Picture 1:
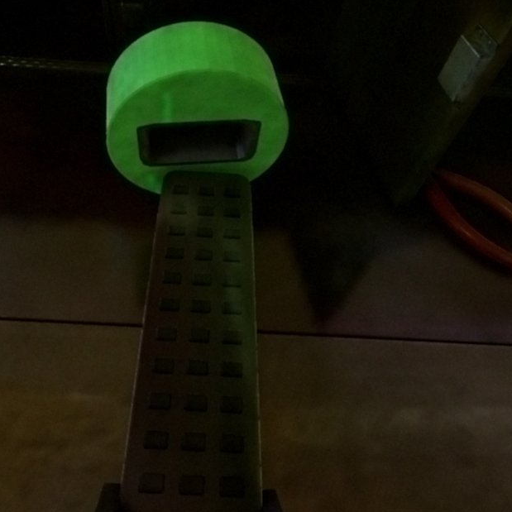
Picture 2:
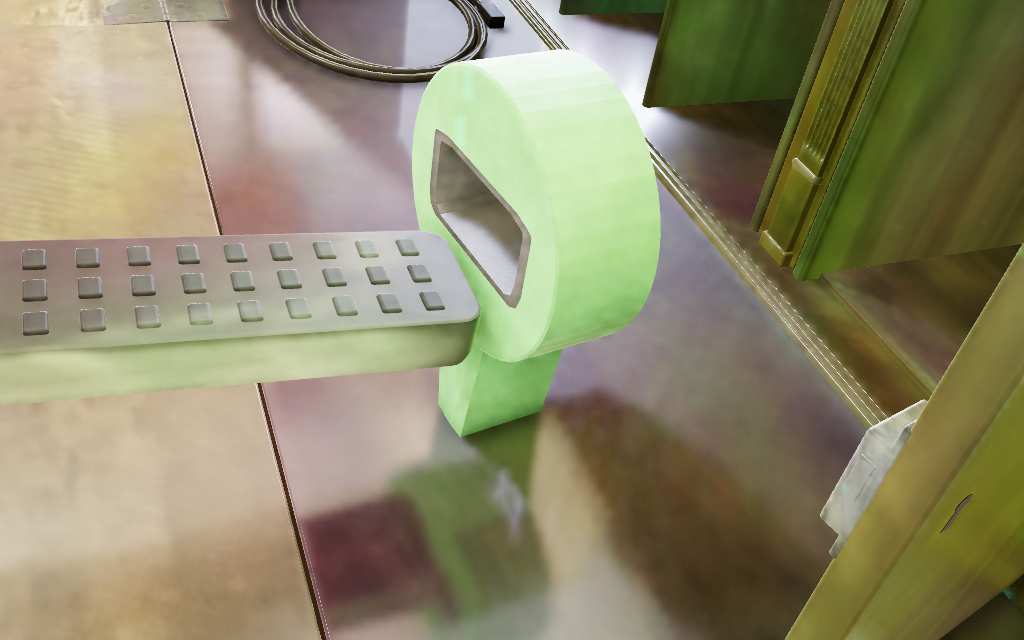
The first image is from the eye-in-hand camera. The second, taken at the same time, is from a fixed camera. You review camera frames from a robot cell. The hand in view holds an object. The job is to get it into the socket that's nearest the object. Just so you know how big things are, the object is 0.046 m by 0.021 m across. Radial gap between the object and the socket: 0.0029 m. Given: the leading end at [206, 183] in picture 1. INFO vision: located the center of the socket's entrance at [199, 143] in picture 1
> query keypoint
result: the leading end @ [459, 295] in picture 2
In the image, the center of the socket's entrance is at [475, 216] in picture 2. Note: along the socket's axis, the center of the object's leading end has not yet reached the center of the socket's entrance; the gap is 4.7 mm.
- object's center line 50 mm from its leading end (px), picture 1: [202, 259]
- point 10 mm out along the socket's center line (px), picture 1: [201, 158]
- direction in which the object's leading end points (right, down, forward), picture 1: [0.03, -0.76, 0.65]
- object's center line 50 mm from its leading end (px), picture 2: [299, 304]
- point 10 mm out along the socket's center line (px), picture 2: [445, 223]
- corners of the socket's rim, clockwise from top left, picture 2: [441, 135], [524, 229], [511, 302], [434, 206]
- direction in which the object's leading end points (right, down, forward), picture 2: [0.91, -0.06, 0.41]
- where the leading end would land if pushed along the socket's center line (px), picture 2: [472, 292]
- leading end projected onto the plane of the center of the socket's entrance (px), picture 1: [205, 176]
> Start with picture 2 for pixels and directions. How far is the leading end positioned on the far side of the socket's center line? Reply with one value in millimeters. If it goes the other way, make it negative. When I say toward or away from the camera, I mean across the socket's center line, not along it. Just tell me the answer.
14
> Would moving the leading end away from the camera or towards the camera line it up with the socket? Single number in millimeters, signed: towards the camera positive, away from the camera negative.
14
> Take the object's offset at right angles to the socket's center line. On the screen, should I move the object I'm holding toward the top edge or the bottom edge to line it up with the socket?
top
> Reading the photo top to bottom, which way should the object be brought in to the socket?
Toward the top
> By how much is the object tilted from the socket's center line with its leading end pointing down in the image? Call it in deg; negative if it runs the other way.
9.9
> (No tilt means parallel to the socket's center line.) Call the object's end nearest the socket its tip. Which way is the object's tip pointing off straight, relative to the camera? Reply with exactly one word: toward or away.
toward
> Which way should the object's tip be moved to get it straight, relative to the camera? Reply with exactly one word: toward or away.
away
